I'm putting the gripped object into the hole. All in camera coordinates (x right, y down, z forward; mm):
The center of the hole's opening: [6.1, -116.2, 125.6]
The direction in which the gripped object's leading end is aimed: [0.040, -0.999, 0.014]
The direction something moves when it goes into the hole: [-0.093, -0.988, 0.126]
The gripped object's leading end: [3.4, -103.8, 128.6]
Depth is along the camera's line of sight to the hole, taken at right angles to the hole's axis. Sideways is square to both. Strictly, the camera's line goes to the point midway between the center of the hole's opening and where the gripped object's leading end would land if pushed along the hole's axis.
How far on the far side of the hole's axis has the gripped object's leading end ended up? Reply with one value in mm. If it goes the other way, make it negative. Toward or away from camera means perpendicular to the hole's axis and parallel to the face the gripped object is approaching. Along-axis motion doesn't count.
4

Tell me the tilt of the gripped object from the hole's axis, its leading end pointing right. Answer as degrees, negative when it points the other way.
8

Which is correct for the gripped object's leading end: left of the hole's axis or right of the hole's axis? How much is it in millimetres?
left, 4 mm

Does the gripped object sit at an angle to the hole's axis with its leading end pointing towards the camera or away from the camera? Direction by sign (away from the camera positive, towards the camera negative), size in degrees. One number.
-5
